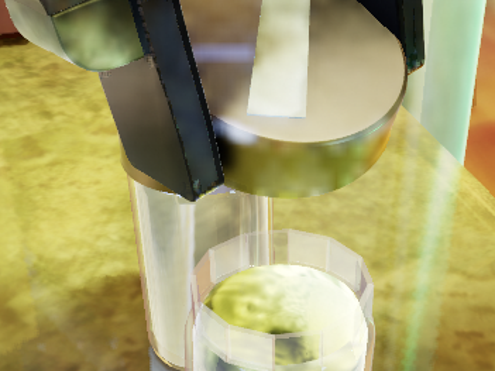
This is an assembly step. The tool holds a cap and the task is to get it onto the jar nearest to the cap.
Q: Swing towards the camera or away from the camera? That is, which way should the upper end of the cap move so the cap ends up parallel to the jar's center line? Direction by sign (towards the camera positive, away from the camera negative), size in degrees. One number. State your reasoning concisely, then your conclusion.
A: If it were straight, the cap would be seen about 65° from end-on
It's seen about 45° from end-on
Its upper end leans 65 - 45 = 20° towards the camera, so its bottom points away from the camera
Final answer: -20

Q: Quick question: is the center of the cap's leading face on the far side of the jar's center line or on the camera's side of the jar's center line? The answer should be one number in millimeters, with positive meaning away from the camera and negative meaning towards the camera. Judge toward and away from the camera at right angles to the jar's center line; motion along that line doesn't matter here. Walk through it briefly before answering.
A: Bottom at (273, 101), jar at (281, 279)
Gap along the axis ≈ 41.6 mm
Pushed straight on, it lands at (273, 280)
Its miss has a component of 0.9 px towards the camera
Scale that way ≈ 2.79 px/mm
Offset = 0.9 / 2.79 = 0.3 mm
Final answer: -0.3
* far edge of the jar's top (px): (281, 228)
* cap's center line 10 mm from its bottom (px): (281, 62)
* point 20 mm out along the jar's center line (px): (281, 199)
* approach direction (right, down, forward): [-0.03, 0.81, 0.59]
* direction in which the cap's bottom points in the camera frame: [-0.20, 0.54, 0.82]
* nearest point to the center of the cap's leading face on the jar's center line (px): (282, 101)
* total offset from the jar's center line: 1.8 mm
